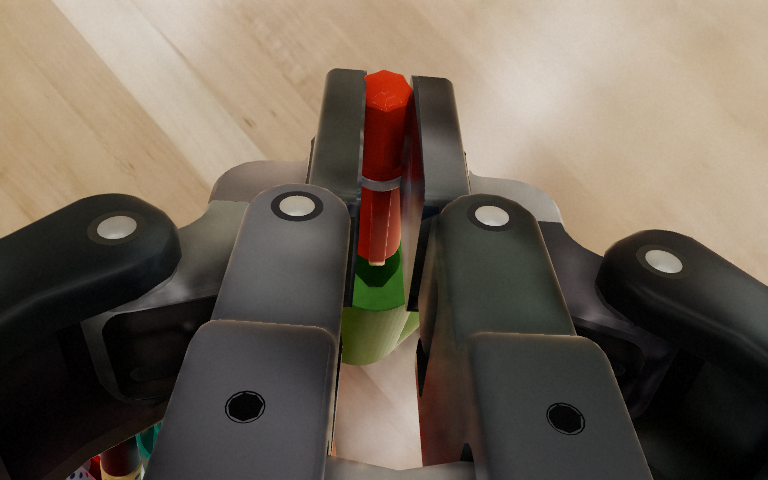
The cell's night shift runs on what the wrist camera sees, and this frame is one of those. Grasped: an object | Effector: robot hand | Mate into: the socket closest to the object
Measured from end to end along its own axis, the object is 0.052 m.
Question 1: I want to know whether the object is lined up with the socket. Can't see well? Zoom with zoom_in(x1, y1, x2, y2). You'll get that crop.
zoom_in(220, 70, 500, 350)
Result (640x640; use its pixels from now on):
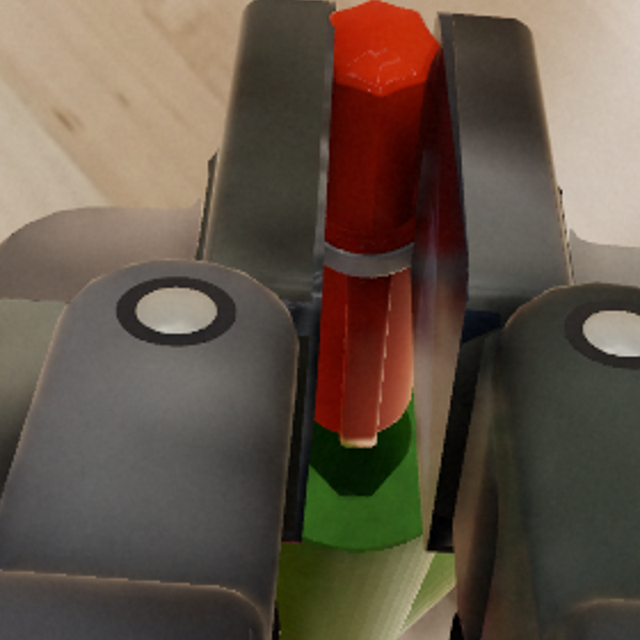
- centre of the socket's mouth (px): (352, 435)
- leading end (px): (355, 393)
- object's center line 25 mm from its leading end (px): (364, 259)
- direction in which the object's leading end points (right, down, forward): [-0.04, 0.46, 0.89]
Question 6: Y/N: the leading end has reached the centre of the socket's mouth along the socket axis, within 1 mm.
no
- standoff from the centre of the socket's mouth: 18.5 mm
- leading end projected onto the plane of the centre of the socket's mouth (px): (336, 469)
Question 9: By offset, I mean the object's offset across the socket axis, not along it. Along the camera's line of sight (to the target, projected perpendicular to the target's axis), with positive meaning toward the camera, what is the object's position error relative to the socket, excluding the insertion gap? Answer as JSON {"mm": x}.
{"mm": 4.6}
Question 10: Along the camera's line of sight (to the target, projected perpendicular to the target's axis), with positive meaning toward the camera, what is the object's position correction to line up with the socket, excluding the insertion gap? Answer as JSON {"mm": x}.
{"mm": -4.6}
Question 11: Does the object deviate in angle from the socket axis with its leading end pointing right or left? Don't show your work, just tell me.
right
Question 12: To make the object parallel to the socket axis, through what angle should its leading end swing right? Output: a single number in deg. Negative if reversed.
-5
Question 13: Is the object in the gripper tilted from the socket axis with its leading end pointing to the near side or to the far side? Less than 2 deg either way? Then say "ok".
ok
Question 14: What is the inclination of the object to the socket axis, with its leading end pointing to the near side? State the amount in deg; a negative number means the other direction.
-1
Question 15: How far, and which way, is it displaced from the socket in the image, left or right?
0.8 mm left
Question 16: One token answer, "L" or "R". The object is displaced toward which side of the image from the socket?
L
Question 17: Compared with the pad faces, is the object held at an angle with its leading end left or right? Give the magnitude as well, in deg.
2 deg right
